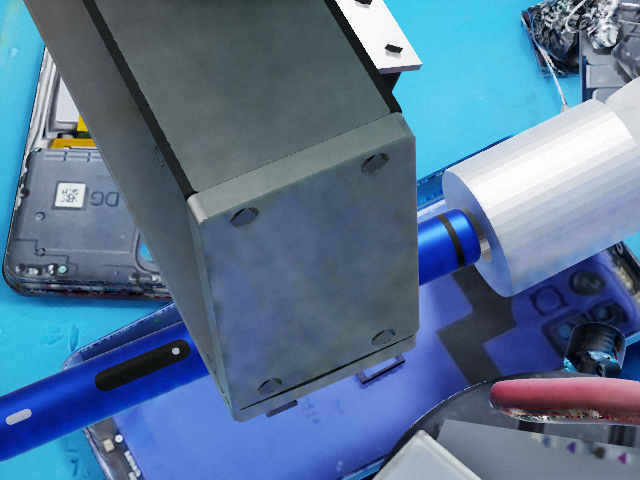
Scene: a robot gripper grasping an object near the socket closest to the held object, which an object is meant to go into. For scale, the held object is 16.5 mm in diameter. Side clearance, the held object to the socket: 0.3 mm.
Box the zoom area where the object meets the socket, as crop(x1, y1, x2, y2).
crop(410, 150, 550, 290)
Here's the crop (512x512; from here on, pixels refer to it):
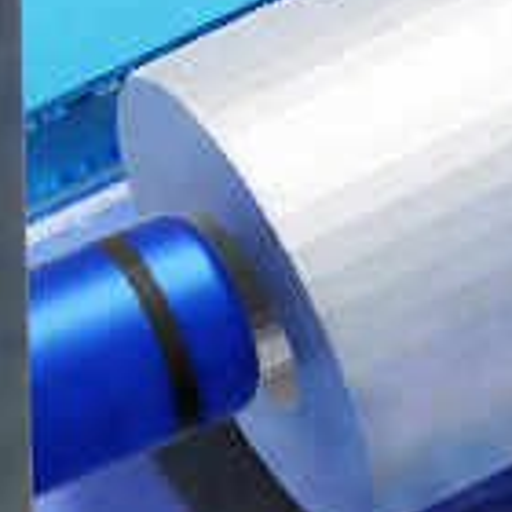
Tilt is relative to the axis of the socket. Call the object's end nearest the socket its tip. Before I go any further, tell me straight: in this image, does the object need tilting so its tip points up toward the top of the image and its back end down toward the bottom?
Yes
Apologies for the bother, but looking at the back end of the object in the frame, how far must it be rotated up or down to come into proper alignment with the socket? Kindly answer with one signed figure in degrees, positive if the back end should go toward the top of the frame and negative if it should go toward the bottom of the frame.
-4°
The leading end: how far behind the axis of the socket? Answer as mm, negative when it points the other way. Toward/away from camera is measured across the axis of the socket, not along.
-7.6
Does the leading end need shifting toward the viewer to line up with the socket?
No
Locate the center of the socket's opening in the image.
[242, 308]
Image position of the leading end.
[221, 303]
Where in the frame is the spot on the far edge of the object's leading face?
[197, 315]
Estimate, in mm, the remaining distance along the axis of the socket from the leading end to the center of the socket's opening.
3.2 mm
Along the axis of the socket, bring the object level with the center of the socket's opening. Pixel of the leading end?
[258, 284]
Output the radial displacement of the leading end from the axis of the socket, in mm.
7.6
